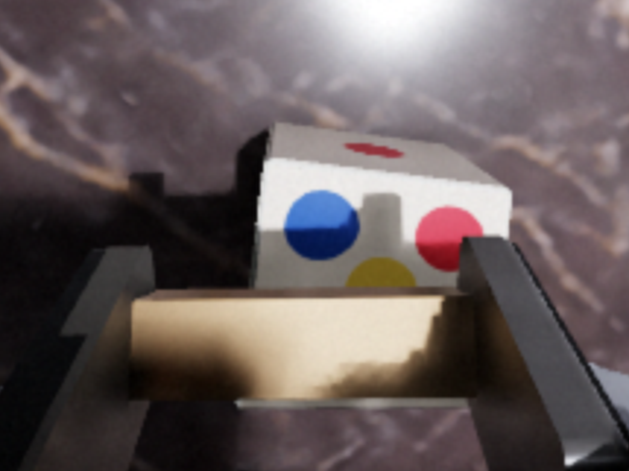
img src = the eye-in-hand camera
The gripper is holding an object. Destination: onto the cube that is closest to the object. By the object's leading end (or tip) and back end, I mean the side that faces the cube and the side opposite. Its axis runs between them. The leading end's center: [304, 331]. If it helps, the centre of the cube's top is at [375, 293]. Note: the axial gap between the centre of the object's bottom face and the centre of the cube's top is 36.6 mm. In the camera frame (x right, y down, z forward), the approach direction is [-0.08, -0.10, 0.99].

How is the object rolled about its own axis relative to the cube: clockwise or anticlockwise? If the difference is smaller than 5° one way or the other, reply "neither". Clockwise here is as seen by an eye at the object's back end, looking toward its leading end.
neither
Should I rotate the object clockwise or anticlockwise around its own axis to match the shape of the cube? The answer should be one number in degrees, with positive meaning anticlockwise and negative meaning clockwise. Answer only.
-3.1
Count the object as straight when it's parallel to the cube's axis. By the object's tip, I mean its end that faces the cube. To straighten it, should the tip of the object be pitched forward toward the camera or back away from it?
The tip should be pitched forward toward the camera.
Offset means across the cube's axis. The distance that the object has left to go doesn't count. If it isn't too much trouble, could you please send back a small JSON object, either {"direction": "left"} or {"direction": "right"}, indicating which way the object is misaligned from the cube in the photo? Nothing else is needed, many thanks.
{"direction": "left"}
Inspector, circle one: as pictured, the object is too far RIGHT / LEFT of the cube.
Left
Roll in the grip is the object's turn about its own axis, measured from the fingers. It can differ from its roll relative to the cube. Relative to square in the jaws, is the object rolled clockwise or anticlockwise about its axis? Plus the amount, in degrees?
Clockwise, 0.6°
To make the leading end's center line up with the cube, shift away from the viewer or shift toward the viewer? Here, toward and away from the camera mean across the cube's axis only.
Away
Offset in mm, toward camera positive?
13.8 mm
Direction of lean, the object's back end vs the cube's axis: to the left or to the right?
Right
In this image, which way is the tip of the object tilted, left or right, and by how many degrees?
Left, 3.7 degrees
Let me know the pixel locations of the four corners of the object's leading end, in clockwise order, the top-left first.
[148, 289], [453, 286], [456, 371], [142, 379]
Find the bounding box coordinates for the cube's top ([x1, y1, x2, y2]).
[237, 161, 515, 416]
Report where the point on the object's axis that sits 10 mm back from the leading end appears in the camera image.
[306, 343]
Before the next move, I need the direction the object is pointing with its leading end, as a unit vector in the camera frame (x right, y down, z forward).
[-0.08, 0.21, 0.97]
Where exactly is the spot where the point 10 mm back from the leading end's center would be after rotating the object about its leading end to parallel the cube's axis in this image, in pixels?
[306, 366]
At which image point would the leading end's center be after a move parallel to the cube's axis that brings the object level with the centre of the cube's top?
[299, 247]
